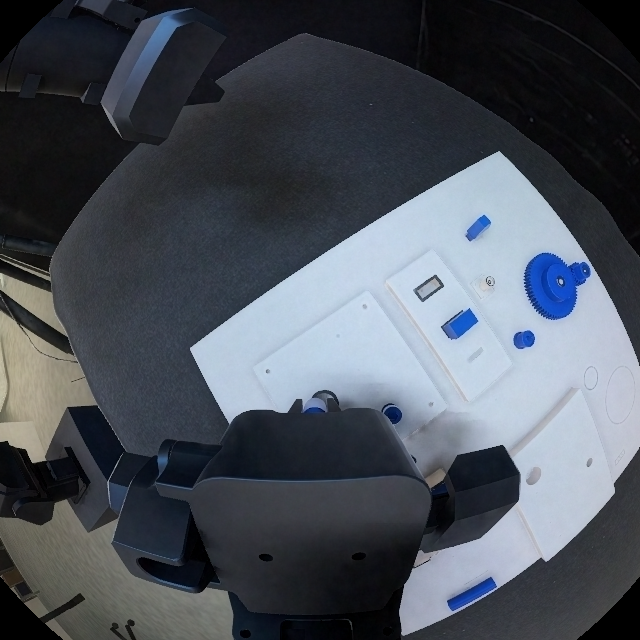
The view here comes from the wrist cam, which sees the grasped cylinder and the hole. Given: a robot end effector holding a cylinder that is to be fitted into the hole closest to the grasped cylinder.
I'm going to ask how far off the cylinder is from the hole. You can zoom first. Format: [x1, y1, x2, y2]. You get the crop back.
[260, 350, 360, 450]
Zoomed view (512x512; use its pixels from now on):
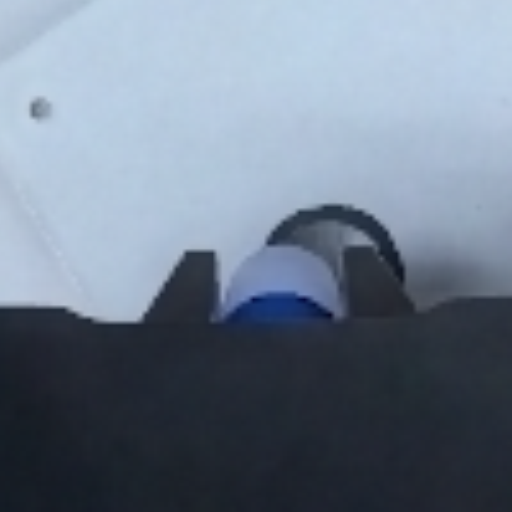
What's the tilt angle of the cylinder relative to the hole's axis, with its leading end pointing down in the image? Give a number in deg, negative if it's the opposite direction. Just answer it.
-0.3
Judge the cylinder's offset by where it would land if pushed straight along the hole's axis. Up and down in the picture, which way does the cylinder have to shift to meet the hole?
Up
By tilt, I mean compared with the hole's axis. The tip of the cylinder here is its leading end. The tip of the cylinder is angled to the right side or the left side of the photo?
It is angled to the left side.
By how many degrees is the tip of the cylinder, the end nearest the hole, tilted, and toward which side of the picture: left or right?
8.3° to the left
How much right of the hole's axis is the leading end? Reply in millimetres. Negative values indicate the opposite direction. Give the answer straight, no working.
-6
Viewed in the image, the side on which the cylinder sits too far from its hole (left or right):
Left
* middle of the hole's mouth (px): (329, 279)
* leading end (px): (282, 299)
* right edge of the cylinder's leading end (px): (339, 299)
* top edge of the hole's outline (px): (329, 221)
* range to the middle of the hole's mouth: 21.4 cm
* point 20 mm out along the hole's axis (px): (310, 297)
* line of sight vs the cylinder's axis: 8.3 deg
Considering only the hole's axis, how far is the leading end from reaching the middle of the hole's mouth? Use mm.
Can't tell exactly when looking along the axis: roughly 0 to 11 mm. A side view would settle it.
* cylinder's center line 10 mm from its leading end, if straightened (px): (271, 309)
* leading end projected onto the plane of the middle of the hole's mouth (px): (287, 295)
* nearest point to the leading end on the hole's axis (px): (325, 282)
